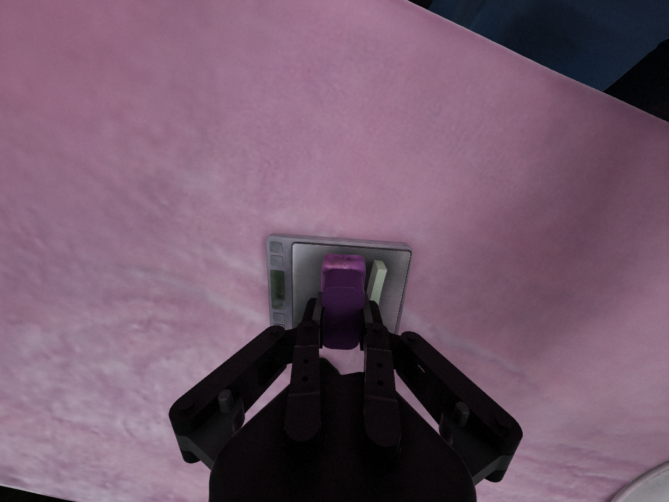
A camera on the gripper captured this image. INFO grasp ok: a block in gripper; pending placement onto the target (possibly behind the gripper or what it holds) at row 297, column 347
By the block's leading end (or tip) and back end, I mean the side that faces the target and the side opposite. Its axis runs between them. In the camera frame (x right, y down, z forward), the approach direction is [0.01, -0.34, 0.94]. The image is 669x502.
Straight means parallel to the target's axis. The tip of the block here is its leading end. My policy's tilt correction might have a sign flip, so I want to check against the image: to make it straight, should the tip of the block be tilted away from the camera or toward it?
The tip should be tilted away from the camera.
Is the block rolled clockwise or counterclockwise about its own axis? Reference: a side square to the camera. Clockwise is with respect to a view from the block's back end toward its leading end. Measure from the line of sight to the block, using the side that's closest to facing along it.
clockwise
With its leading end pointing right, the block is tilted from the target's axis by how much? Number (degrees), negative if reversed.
+2
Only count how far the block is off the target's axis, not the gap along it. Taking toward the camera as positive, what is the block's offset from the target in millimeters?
16.6 mm
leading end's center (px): (342, 285)
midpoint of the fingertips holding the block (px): (342, 308)
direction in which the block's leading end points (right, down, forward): [0.03, -0.49, 0.87]
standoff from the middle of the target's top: 7.8 mm
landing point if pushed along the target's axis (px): (342, 281)
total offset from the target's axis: 17.0 mm
